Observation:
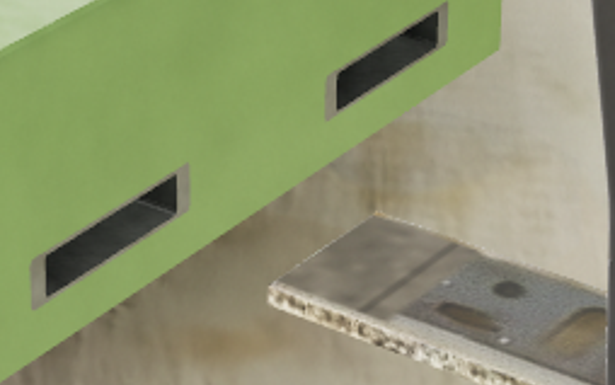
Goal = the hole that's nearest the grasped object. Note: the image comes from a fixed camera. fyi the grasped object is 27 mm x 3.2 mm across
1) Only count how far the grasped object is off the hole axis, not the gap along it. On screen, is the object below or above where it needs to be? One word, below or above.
above
